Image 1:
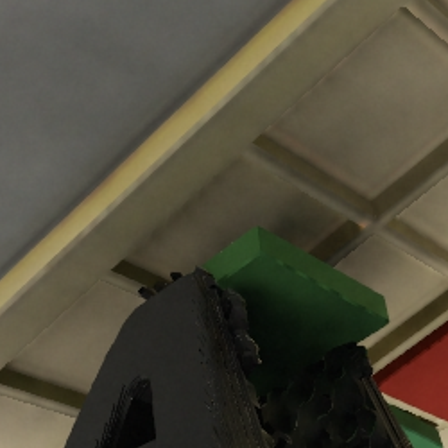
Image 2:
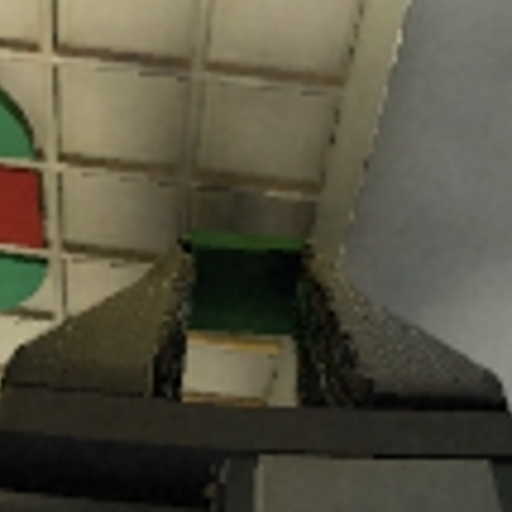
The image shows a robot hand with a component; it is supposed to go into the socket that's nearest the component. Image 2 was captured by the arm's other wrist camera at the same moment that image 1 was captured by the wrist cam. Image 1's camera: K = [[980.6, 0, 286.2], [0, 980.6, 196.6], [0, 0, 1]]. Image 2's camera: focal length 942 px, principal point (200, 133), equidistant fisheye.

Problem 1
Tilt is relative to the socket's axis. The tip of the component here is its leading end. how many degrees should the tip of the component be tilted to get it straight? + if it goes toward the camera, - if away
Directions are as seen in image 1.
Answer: -2°
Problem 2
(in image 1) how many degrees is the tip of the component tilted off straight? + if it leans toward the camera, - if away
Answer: +2°
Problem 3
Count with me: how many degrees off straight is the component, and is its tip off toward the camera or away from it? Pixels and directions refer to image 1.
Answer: 2 degrees, toward the camera.
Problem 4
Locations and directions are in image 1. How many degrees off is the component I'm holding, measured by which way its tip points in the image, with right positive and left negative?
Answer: 8°
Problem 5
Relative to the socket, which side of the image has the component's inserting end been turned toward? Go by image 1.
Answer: Right
